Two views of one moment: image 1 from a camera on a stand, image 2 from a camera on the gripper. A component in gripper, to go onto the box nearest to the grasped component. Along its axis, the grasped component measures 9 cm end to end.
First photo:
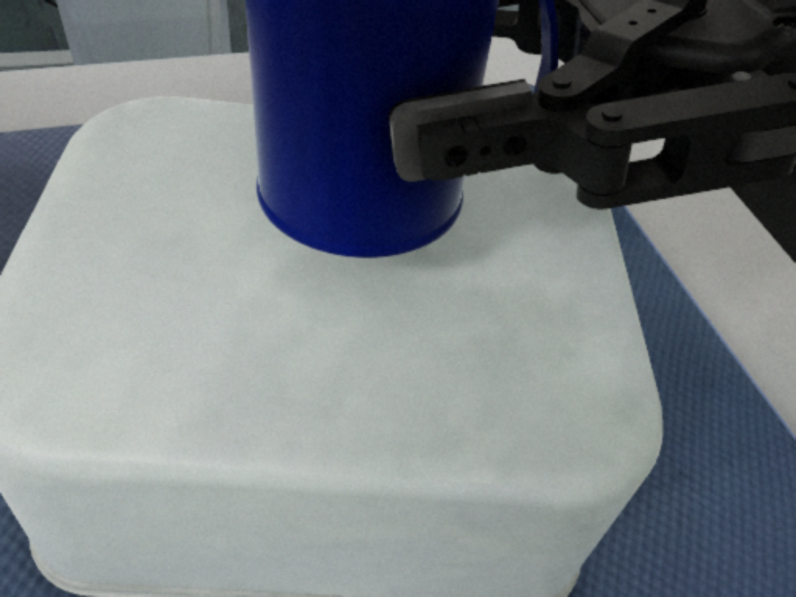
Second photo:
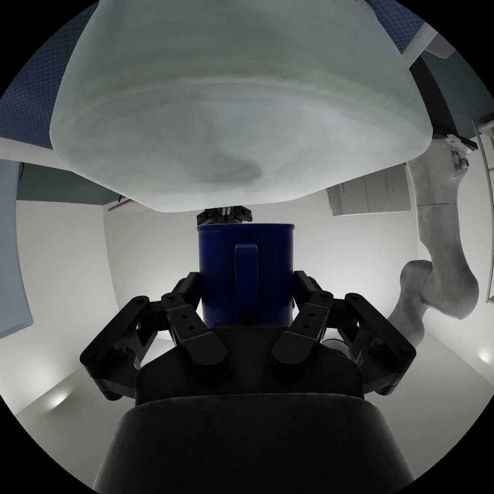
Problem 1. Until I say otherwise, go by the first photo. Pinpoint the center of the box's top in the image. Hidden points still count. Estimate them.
(336,251)
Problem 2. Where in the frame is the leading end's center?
(360,191)
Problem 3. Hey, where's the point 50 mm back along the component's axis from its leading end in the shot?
(368,58)
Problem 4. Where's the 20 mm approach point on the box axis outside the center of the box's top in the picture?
(339,213)
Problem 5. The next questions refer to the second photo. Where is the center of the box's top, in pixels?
(243,188)
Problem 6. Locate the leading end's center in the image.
(245,224)
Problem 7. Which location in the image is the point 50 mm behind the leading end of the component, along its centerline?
(246,288)
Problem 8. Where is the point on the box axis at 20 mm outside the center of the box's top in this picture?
(246,212)
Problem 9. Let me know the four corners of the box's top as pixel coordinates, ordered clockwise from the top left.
(19,149), (446,152), (288,202), (163,214)
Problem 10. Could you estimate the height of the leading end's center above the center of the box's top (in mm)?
29.3 mm
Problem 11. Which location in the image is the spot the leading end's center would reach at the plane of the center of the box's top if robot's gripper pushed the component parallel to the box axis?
(241,186)
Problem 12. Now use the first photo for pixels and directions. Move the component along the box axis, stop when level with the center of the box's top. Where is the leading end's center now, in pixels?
(355,247)
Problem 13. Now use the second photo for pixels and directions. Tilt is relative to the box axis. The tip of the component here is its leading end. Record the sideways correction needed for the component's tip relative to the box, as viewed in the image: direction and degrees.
Left, 5°
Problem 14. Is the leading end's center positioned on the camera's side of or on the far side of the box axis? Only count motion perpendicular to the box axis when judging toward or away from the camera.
camera's side
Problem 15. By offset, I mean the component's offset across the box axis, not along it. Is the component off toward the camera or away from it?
toward
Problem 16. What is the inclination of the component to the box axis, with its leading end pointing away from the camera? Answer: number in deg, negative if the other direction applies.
0
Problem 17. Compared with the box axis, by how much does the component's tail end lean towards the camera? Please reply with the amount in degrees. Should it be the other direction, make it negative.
0
